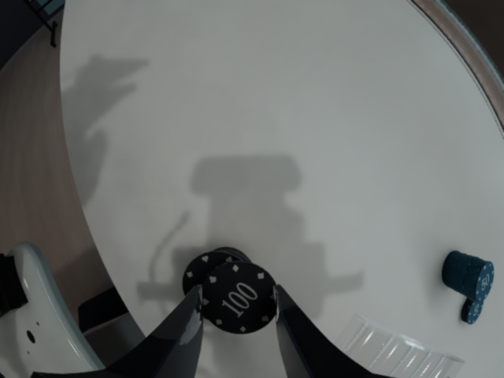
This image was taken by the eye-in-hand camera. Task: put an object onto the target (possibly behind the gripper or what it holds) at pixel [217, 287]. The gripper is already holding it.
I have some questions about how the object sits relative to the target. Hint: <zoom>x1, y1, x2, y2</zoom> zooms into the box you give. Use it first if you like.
<zoom>160, 178, 360, 378</zoom>
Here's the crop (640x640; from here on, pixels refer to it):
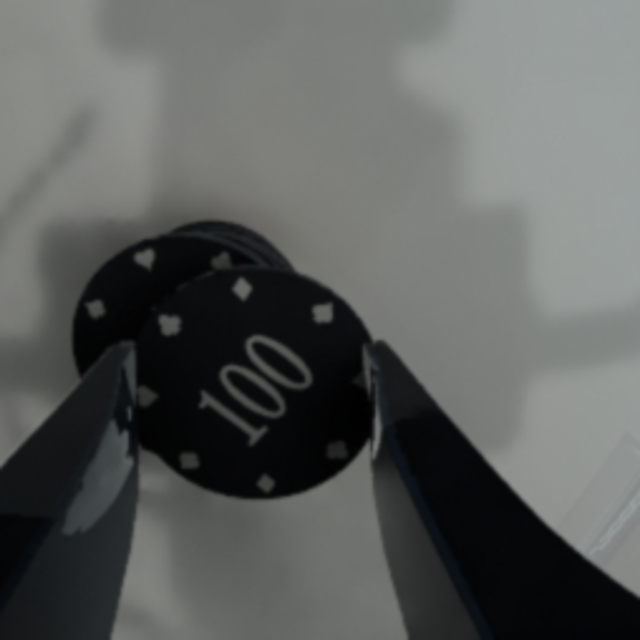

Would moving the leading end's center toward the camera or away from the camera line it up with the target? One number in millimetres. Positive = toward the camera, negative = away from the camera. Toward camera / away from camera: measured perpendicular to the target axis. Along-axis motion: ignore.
0.2

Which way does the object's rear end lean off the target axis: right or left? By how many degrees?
left, 0.9°

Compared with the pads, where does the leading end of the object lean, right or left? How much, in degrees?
Unclear from this view: probably between 5.0° left and 25.0° right. I'd look again from closer, or from another side.

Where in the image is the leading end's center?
(255, 384)

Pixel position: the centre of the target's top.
(185, 349)

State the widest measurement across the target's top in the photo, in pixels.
234 px

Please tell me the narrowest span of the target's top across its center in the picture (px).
213 px

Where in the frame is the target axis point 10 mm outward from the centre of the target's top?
(176, 368)

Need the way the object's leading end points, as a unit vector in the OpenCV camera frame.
[-0.01, 0.15, 0.99]

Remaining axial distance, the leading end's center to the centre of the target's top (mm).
7.3 mm

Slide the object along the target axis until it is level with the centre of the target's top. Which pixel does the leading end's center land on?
(256, 369)
